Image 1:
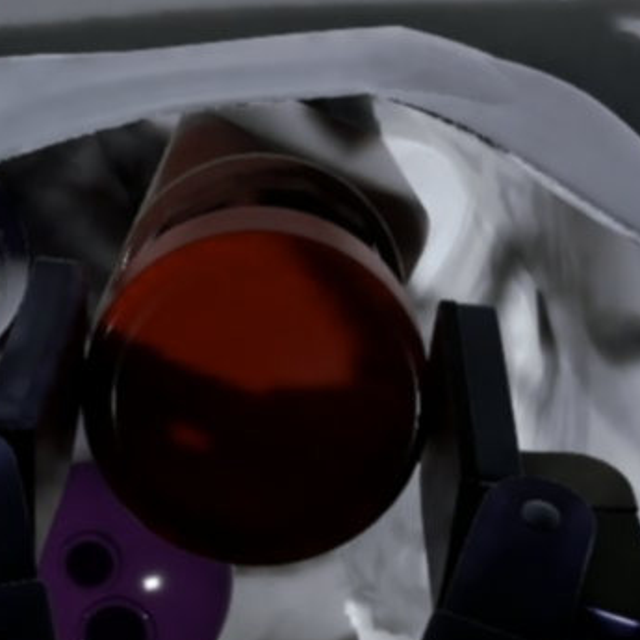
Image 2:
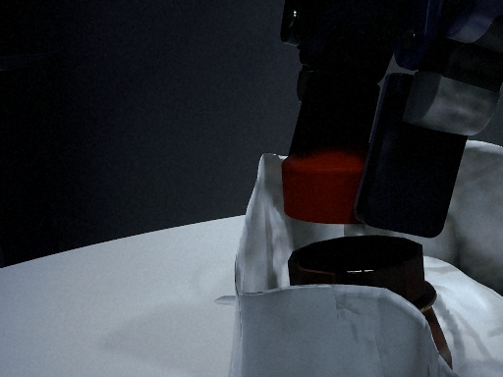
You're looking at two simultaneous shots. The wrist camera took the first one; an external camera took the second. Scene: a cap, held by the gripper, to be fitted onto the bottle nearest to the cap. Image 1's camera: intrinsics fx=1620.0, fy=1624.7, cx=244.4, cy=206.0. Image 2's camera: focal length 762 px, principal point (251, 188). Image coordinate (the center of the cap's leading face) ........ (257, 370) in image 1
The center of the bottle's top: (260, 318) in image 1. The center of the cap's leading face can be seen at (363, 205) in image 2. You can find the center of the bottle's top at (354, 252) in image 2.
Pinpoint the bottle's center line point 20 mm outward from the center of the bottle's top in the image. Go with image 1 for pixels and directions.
(260, 356)

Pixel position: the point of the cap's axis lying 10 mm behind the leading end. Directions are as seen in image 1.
(256, 394)

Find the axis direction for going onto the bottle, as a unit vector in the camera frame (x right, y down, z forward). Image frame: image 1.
[0.01, -0.17, 0.99]

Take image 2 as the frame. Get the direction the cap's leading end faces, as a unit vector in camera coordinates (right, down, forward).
[0.08, 0.98, 0.18]

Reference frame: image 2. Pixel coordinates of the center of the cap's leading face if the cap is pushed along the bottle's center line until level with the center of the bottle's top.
(367, 250)

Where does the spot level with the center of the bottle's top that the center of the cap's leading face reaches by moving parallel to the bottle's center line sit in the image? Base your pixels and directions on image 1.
(257, 345)

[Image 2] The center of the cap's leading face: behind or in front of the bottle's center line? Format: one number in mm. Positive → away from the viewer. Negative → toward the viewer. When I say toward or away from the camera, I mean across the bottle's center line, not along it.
1.5

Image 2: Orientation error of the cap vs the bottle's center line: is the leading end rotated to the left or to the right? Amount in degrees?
2° left

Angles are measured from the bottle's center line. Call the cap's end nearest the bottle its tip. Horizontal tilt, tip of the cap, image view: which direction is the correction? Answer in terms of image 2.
Right

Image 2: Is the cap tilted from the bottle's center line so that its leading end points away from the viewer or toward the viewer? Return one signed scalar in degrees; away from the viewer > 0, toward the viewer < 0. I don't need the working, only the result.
-1

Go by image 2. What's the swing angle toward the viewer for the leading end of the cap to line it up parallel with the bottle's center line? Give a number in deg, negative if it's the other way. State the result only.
-1
